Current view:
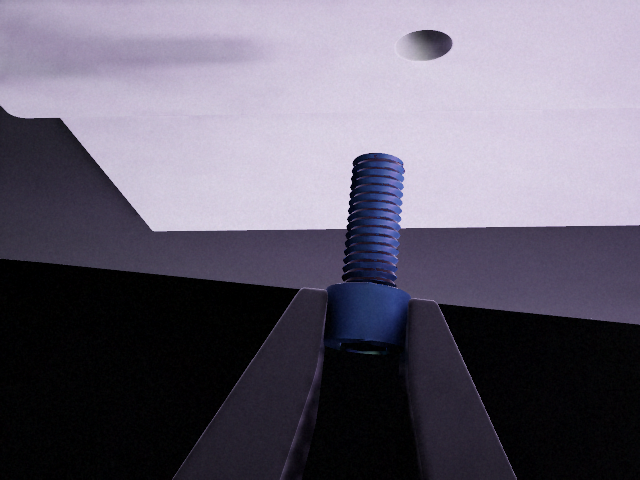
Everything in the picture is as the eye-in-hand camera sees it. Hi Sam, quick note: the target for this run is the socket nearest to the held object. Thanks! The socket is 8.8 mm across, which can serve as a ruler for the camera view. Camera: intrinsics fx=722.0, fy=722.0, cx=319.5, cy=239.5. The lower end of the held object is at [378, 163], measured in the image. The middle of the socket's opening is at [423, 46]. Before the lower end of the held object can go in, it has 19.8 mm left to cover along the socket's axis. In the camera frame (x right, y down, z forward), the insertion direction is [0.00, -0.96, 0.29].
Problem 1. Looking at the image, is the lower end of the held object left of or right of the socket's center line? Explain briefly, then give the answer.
Leading end at [378, 163], socket at [423, 46]
Gap along the axis ≈ 19.8 mm
Pushed straight in, it lands at [375, 48]
Its miss has a component of 48.2 px left
Scale that way ≈ 6.36 px/mm
Offset = 48.2 / 6.36 = 7.6 mm
=> Left
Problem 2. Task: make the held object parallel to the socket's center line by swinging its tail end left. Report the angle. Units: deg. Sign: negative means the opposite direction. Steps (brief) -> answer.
Leading end at [378, 163]
20 mm back along its center line: [368, 292]
If it were straight, that would be at [382, 293]
The difference has a component of 14.7 px left
At about 7.03 px/mm, that's 14.7 / 7.03 = 2.1 mm
Its tail end leans asin(2.1 / 20) = 6° that way, so its leading end points right
=> -6
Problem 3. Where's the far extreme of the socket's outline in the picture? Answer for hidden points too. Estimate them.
[423, 61]
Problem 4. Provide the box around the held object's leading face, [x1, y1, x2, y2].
[352, 152, 405, 173]
